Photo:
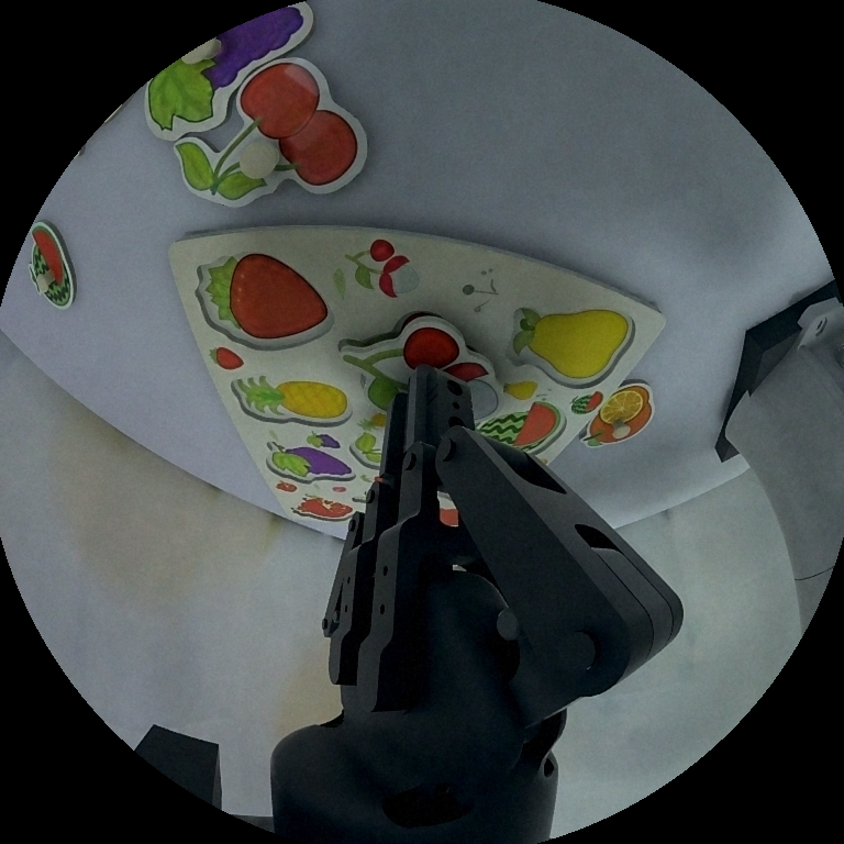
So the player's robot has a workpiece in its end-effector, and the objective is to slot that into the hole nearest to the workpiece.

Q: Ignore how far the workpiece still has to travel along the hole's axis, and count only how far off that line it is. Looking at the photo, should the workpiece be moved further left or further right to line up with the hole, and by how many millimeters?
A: Further left, 2.5 mm
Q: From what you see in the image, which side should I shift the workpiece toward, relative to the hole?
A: The left
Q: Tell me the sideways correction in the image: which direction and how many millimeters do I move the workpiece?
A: Left, 2.5 mm
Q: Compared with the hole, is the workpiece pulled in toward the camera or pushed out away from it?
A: Pulled in
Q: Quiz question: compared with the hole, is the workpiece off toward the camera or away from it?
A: Toward it
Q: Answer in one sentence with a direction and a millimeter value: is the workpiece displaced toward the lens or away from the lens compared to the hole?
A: It is displaced 3.5 mm toward the lens.
